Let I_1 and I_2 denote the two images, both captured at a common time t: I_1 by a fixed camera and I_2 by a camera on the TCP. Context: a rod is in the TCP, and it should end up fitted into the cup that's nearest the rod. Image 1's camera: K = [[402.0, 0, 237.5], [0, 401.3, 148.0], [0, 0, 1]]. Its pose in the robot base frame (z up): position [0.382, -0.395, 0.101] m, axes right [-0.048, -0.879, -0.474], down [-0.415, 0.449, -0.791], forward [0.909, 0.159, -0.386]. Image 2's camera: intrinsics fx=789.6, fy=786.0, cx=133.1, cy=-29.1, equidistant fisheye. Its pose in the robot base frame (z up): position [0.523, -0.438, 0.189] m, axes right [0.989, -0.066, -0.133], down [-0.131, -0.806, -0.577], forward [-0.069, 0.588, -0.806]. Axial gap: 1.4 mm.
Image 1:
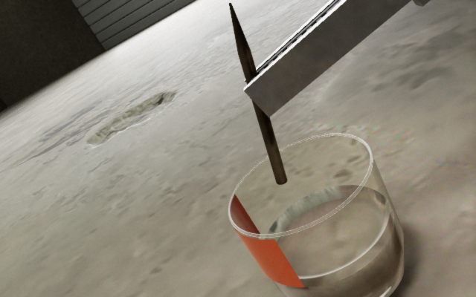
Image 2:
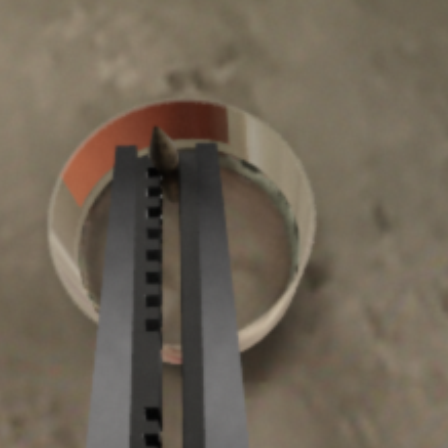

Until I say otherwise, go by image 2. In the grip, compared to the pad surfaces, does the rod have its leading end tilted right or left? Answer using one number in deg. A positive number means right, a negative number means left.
1
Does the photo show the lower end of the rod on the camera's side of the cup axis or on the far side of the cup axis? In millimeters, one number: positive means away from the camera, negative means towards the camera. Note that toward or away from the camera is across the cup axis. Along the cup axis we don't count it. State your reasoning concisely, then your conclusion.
Image 2: leading end at (175, 193), cup at (179, 216)
Image 1: leading end at (282, 182), cup at (295, 178)
Let g be the gap along the axis, d the offset away from image 2's camera, and s the offset to the right in image 2
s ≈ 0.5 mm
In image 2 it looks 5.1 mm out along the axis: 0.31 g + 0.95 d = 5.1
In image 1 it looks 1.2 mm out along the axis: 0.86 g - 0.04 d + 0.51 s = 1.2
Solving: g = 1.3 mm, d = 4.9 mm
Answer: 4.9
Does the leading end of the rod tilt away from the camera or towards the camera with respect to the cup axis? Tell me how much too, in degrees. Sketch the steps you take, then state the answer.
If it were straight, the rod would be seen about 20° from end-on
It's seen about 8° from end-on
Its tail end leans 20 - 8 = 12° towards the camera, so its leading end points away from the camera
Answer: 12 degrees away
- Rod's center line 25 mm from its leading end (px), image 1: (264, 122)
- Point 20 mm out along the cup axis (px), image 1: (272, 136)
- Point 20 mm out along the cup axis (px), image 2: (171, 186)
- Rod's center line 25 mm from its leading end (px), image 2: (170, 176)
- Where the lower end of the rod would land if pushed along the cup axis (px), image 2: (176, 195)
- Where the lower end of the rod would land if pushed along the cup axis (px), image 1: (283, 184)
